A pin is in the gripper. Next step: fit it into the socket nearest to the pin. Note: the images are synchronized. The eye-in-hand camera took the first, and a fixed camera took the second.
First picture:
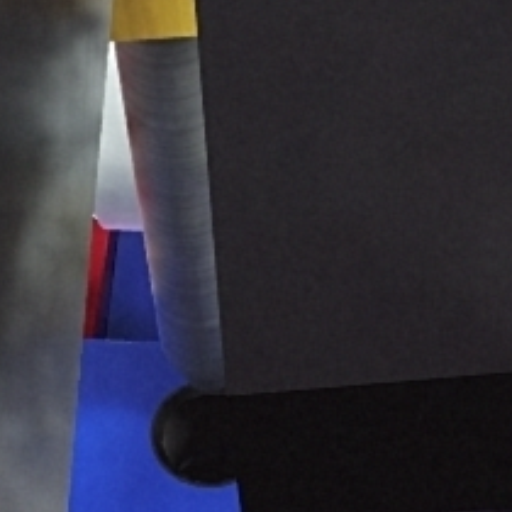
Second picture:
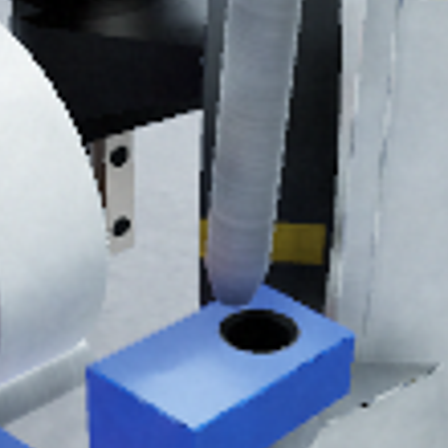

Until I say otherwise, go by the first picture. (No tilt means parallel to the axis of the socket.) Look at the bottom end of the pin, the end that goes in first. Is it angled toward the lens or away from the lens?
away
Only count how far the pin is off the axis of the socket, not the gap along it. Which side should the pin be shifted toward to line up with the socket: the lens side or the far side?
the lens side
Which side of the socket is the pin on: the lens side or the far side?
the far side
